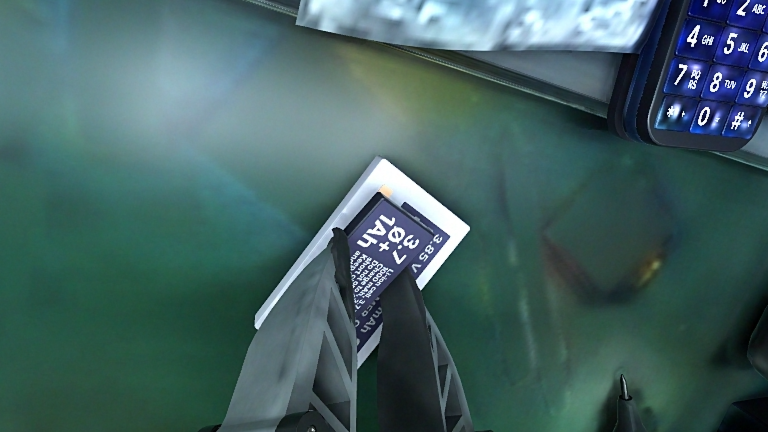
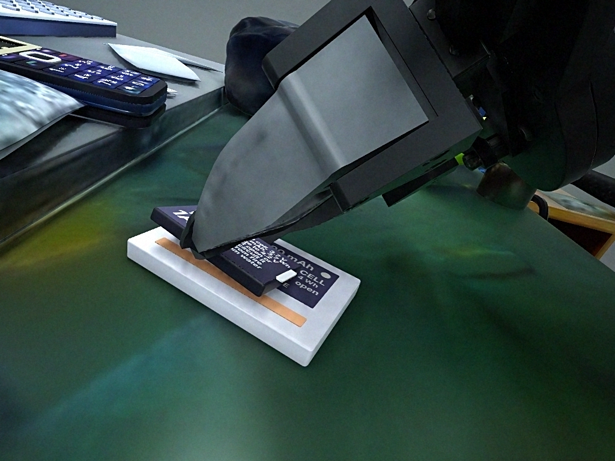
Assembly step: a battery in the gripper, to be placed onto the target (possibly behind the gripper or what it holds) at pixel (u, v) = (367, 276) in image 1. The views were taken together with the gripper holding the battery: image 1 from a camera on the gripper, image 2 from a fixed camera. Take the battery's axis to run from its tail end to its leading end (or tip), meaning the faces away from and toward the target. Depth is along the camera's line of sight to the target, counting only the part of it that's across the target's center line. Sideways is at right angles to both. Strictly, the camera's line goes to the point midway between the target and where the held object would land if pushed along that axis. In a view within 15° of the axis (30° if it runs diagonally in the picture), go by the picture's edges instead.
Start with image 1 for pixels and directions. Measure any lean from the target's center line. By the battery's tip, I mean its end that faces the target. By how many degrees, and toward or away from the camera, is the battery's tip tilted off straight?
16 degrees, toward the camera.
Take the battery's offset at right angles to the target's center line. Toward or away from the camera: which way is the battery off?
Toward the camera
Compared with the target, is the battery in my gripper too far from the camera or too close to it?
It's too close to the camera.
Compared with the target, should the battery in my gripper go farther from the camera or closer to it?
It should go farther from the camera.
